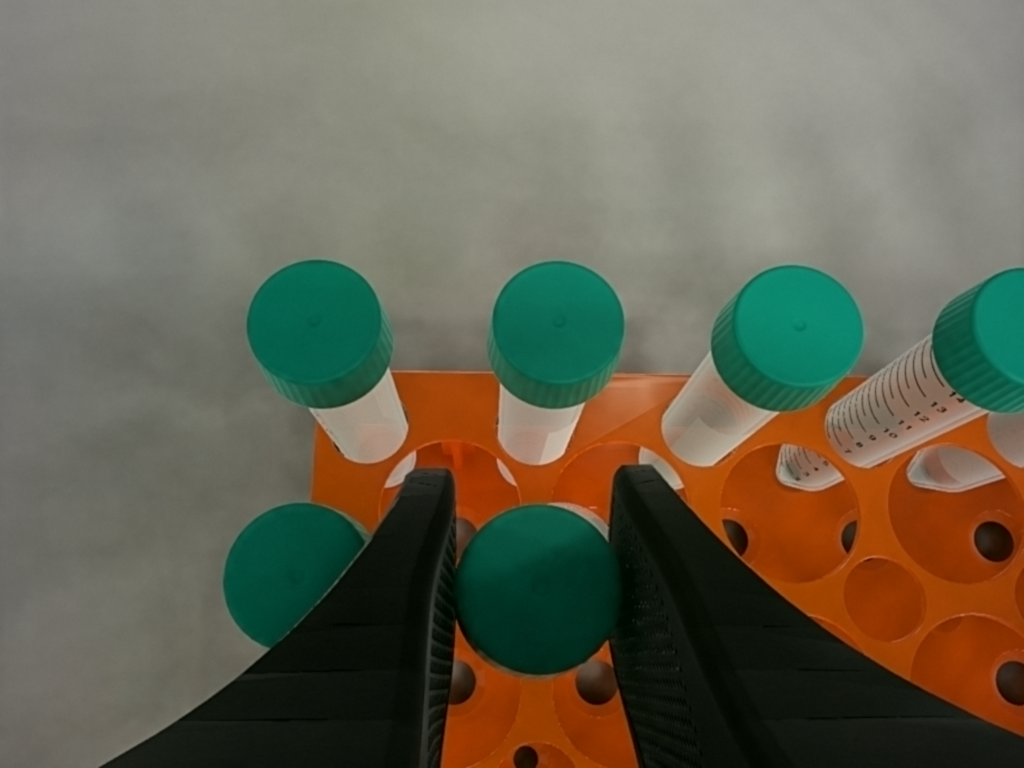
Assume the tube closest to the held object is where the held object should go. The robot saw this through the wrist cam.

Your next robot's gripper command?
Move the held object 3.9 mm right and 4.4 mm up in the image. Then push it straight on.
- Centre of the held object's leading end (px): (534, 592)
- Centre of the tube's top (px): (561, 561)
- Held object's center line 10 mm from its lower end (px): (539, 587)
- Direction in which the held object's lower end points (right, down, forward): [-0.02, 0.29, 0.96]
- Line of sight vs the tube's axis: 7.3°

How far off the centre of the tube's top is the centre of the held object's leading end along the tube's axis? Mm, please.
Can't tell exactly when looking along the axis: roughly 3 to 16 mm. A look from the side would settle it.
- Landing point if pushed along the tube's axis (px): (532, 595)
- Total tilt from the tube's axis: 0.3°
